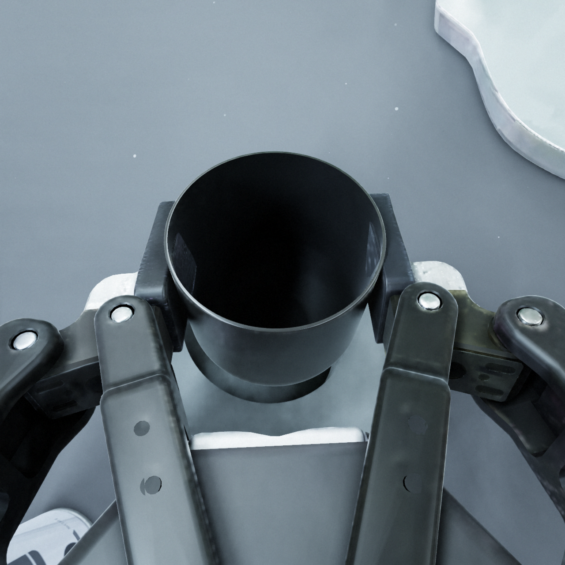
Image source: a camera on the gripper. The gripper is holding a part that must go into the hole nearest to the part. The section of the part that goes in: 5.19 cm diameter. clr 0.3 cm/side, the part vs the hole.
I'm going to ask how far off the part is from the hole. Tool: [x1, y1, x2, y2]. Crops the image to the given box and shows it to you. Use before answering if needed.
[100, 150, 430, 480]
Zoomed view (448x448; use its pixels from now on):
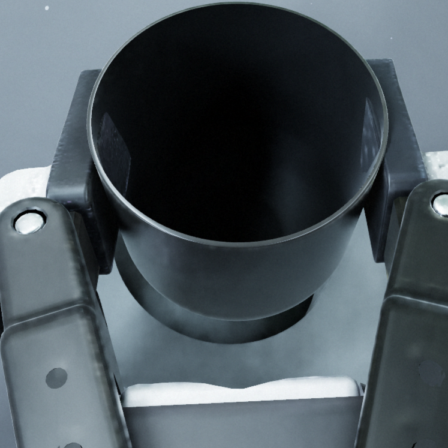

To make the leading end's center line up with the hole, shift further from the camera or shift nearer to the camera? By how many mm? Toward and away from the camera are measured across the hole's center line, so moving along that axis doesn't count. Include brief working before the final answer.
Leading end at (236, 238), hole at (226, 230)
Gap along the axis ≈ 4.3 mm
Pushed straight in, it lands at (234, 244)
Its miss has a component of 10.9 px nearer to the camera
Scale that way ≈ 3.61 px/mm
Offset = 10.9 / 3.61 = 3.0 mm
So: Further, 3.0 mm

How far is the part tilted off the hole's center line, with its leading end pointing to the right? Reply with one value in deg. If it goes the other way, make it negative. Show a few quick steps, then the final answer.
Leading end at (236, 238)
50 mm back along its center line: (238, 120)
If it were straight, that would be at (278, 129)
The difference has a component of 41.1 px to the left
At about 5.57 px/mm, that's 41.1 / 5.57 = 7.4 mm
Its rear end leans asin(7.4 / 50) = 9° that way, so its leading end points to the right
So: 9

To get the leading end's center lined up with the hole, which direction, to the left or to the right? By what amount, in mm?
Left, 3.0 mm

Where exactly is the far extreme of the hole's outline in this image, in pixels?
(259, 141)

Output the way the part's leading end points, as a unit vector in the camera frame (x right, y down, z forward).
[-0.02, 0.50, 0.86]

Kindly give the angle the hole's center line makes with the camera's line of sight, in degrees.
25°

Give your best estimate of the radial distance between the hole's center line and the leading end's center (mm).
4.3 mm
